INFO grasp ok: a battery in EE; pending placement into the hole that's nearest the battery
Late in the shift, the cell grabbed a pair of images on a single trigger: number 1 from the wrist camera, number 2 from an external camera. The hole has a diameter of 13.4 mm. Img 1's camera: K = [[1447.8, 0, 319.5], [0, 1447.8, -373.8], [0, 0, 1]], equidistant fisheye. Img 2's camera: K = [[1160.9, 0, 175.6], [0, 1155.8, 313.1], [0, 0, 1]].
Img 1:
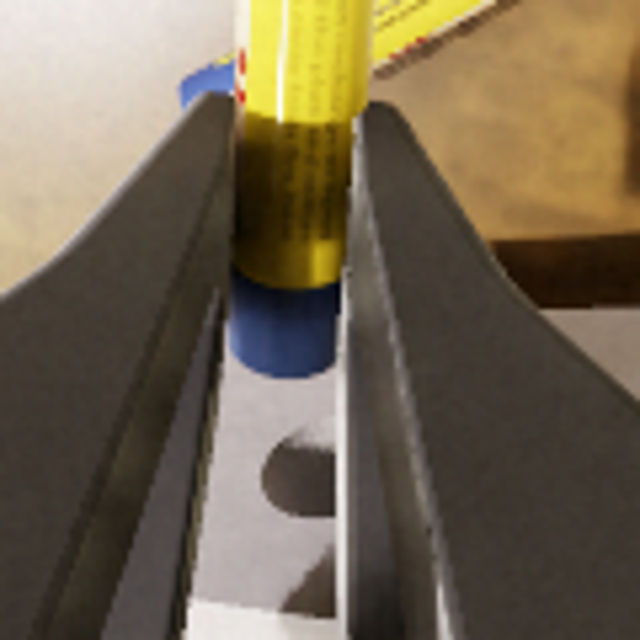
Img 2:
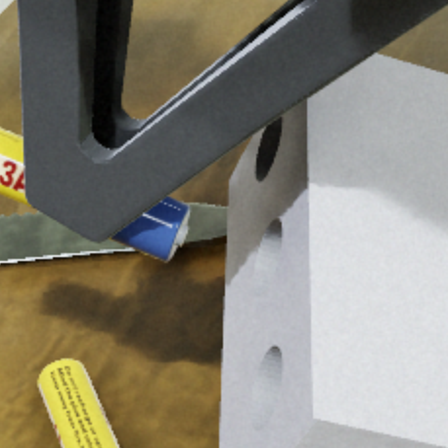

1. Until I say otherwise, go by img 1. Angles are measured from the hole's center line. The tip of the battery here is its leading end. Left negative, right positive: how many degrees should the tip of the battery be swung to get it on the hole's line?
19°
